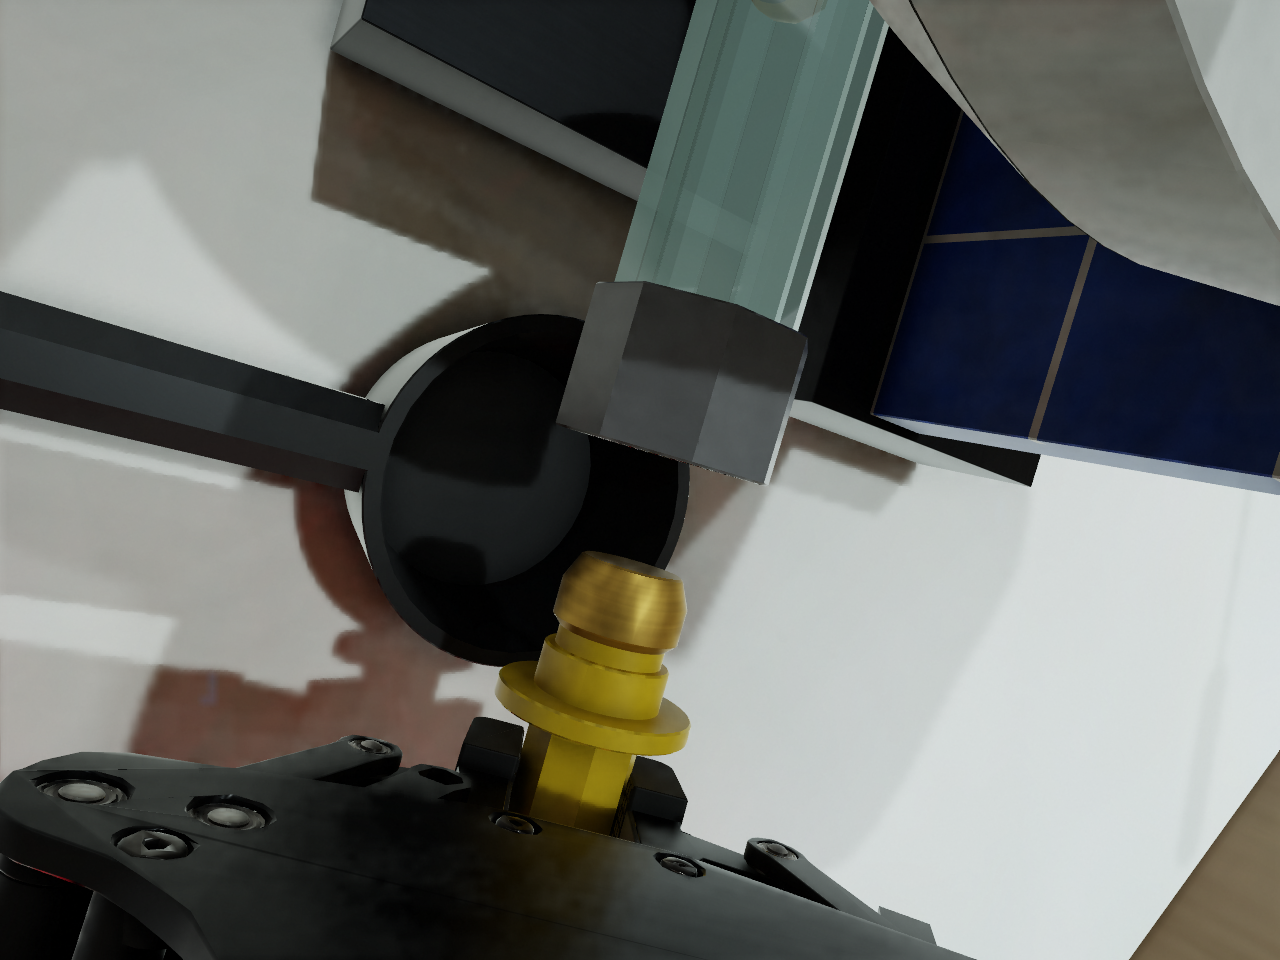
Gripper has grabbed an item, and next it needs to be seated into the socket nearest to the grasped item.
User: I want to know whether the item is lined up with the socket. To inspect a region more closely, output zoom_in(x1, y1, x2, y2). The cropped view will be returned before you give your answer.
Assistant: zoom_in(400, 230, 1080, 910)
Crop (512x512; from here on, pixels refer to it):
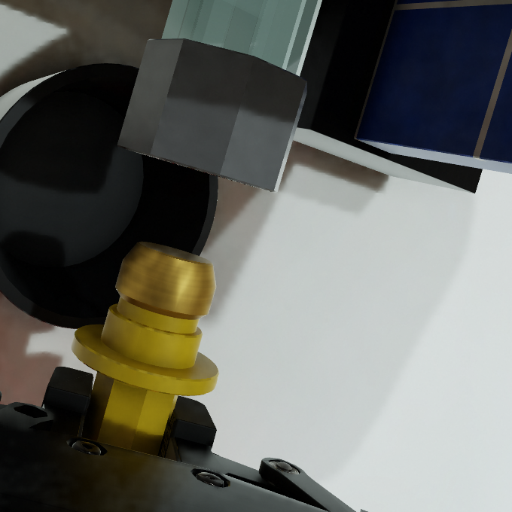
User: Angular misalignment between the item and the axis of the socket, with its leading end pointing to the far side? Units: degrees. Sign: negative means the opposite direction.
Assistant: 1
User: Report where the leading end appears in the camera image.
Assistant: (175, 252)
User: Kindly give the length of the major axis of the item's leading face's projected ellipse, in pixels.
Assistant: 85
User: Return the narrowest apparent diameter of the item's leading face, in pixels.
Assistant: 9
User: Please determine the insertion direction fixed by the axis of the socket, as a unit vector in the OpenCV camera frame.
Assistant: [0.28, -0.96, -0.03]
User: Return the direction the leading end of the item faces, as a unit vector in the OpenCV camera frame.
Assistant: [0.27, -0.96, -0.01]
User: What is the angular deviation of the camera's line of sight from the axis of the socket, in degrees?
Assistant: 90
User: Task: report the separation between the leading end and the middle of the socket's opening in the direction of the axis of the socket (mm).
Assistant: 16
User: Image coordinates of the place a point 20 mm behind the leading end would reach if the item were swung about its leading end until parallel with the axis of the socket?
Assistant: (145, 353)
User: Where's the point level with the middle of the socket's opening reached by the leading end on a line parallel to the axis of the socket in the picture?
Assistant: (199, 170)
